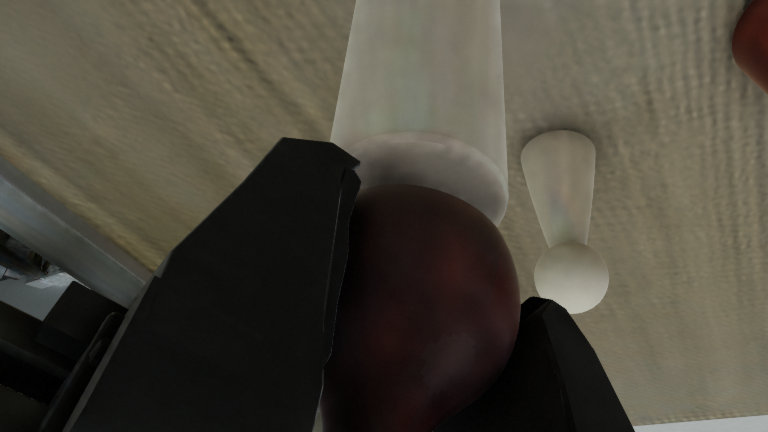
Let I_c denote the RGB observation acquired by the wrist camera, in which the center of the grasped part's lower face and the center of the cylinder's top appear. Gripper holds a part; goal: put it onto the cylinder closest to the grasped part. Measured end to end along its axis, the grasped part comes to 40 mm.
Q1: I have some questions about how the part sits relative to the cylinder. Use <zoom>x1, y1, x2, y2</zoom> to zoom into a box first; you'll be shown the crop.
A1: <zoom>190, 12, 610, 432</zoom>
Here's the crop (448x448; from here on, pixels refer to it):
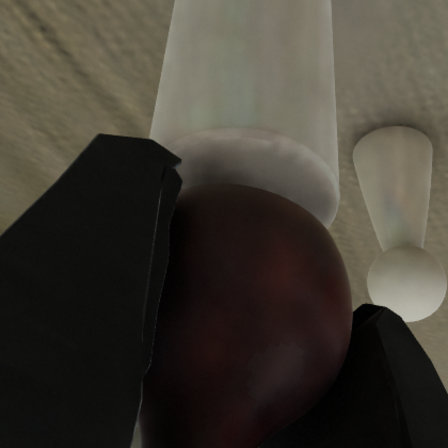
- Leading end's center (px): [239, 256]
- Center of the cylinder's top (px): [238, 207]
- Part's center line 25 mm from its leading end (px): [200, 419]
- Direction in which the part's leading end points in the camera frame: [0.21, -0.72, 0.66]
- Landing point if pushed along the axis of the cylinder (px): [242, 208]
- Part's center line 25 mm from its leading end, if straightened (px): [227, 430]

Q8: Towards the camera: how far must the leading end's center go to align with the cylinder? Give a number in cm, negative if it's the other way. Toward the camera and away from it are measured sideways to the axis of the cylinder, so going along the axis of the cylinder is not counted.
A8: 0.01

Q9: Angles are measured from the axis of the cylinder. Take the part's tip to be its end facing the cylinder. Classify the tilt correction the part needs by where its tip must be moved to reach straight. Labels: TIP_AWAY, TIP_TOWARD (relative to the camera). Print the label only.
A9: TIP_TOWARD

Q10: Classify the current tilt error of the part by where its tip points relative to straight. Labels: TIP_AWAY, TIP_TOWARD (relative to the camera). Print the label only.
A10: TIP_AWAY

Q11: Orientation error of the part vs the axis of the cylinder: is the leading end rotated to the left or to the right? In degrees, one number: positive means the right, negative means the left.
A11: 7.5

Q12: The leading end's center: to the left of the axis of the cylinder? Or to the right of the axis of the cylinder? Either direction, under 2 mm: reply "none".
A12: none

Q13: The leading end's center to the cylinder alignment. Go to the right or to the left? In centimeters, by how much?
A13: Left, 0.05 cm
